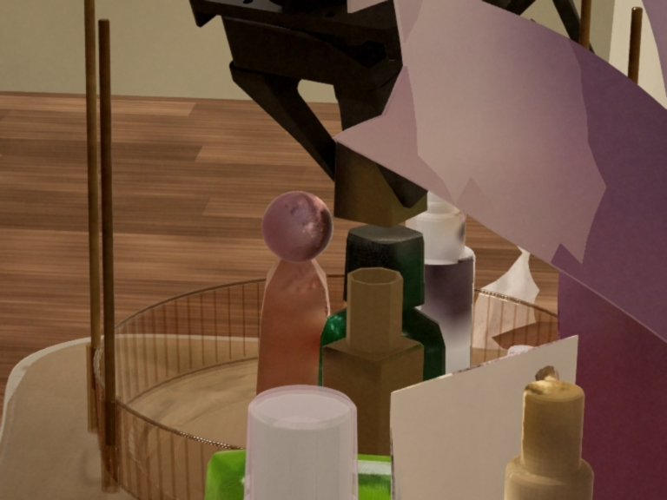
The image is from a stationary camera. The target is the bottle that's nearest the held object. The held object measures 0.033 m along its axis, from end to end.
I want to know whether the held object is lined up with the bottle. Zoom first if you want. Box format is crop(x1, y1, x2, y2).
crop(240, 120, 450, 330)
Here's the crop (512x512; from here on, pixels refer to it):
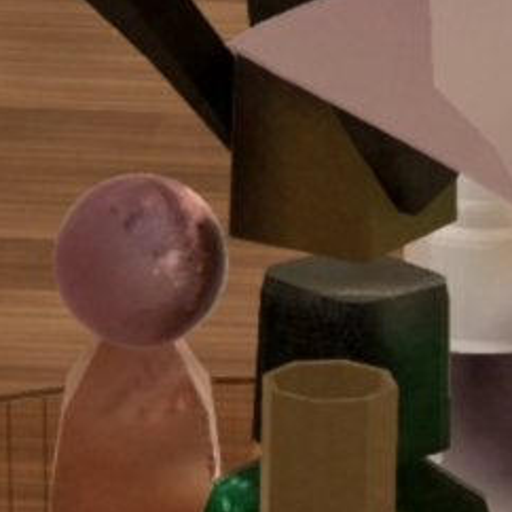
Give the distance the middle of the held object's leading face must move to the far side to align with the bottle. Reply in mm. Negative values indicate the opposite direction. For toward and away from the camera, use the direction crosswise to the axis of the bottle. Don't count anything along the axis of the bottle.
+6.8
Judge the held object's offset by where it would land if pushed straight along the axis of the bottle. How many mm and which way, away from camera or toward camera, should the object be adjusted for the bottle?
6.8 mm away from the camera.
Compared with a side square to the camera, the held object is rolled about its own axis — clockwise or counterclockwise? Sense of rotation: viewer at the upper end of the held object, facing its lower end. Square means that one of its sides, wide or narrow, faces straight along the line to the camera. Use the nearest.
clockwise
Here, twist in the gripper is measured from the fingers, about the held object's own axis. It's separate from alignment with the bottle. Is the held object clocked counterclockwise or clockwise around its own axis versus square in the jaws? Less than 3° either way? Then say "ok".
counterclockwise
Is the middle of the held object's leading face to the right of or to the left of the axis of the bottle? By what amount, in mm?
1.6 mm right
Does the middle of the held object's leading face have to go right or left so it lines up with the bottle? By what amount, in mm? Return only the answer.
1.6 mm left
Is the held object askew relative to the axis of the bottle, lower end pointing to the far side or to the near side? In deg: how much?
1° to the far side
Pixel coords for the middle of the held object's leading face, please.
(343,227)
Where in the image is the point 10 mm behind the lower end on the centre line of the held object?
(344,169)
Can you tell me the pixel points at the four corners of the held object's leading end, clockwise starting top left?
(223,236), (323,191), (462,218), (365,264)
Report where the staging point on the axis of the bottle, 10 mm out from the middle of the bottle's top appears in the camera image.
(331,325)
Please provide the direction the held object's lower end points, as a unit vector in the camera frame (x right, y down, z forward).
[-0.01, 0.95, 0.32]
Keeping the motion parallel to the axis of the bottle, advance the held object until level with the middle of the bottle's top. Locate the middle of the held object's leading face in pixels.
(339,393)
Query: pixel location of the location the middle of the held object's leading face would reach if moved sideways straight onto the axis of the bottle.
(334,215)
